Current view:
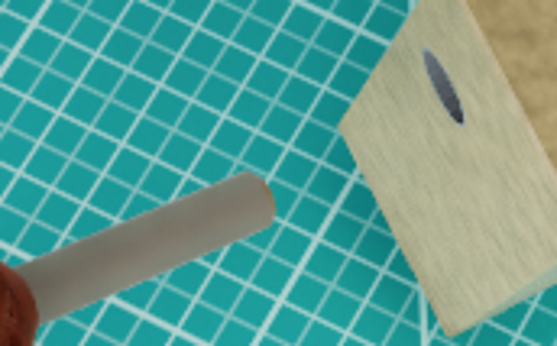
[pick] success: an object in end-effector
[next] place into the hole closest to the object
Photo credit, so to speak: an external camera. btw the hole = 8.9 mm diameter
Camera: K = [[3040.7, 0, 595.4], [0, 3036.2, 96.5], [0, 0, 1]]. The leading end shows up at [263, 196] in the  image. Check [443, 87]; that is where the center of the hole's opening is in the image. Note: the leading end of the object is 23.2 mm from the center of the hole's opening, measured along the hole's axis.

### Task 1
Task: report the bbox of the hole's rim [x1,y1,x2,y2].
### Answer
[423, 49, 463, 124]
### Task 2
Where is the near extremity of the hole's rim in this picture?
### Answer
[451, 83]
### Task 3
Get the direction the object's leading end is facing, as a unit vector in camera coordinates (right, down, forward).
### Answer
[0.81, -0.35, 0.48]
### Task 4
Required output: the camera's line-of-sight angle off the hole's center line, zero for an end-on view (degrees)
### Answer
78°
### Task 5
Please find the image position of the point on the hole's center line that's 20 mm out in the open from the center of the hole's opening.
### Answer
[279, 168]
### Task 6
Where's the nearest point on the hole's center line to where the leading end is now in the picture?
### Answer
[253, 181]
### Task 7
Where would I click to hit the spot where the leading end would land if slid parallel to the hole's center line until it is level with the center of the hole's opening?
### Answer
[454, 101]
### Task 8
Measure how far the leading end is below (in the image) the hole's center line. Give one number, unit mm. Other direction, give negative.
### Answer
2
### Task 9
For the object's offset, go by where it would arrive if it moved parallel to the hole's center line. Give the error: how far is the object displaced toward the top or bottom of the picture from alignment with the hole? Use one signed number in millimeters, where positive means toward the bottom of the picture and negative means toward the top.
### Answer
+2 mm
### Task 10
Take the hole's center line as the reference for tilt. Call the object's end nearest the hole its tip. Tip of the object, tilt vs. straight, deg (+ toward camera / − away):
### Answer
-14°
